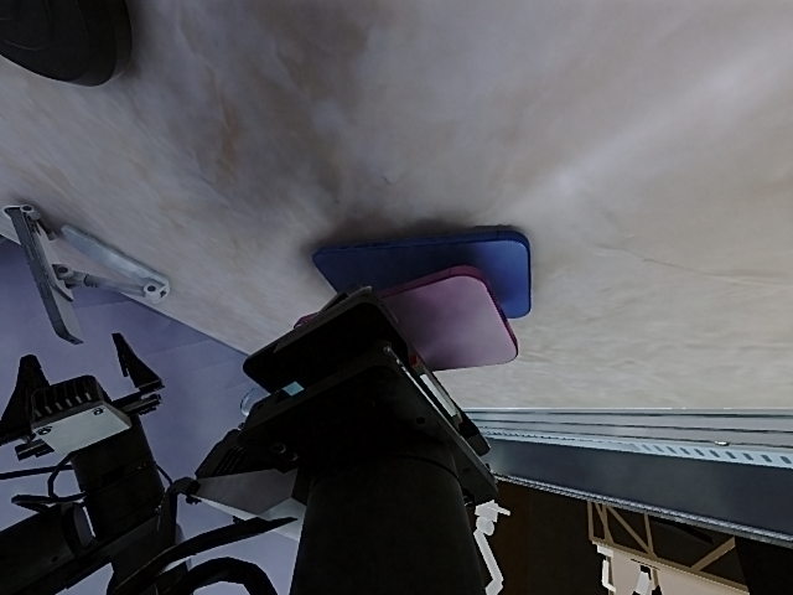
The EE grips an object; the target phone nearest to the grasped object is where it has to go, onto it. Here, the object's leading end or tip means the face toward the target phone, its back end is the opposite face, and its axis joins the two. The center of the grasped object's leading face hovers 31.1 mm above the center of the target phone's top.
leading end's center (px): [393, 333]
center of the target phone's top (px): [412, 285]
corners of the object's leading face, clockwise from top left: [292, 319], [478, 257], [523, 351], [347, 374]
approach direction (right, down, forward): [0.30, -0.79, 0.54]
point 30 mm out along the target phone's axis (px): [399, 321]
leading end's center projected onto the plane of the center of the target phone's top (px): [406, 297]
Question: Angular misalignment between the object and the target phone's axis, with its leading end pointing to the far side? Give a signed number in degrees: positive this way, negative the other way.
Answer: 13
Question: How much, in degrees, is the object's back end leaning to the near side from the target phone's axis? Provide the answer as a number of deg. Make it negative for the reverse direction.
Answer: 13
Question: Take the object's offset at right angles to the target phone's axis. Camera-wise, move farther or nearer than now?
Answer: Nearer
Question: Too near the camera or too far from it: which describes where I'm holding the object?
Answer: Too far from it.
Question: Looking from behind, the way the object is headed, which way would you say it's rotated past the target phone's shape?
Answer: Counterclockwise.
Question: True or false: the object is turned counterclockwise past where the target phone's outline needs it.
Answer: True
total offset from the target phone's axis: 17 mm
